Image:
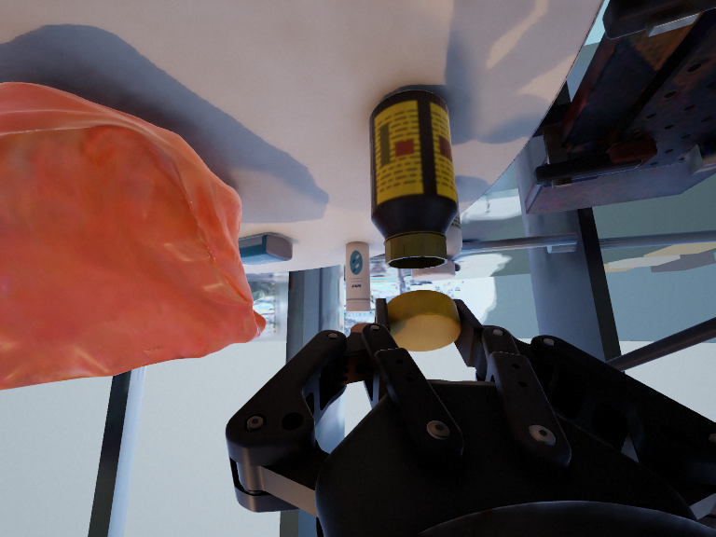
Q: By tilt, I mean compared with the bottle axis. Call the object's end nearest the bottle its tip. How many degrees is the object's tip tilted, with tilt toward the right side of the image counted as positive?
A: -4°
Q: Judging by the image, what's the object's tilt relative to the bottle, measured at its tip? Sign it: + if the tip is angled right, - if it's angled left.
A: -4°
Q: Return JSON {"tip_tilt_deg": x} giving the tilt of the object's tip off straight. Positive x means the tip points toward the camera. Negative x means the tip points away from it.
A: {"tip_tilt_deg": -31}
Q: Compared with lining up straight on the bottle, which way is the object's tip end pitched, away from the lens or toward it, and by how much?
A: Away from the lens, 31°
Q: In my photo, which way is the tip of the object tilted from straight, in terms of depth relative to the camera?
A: Away from the camera
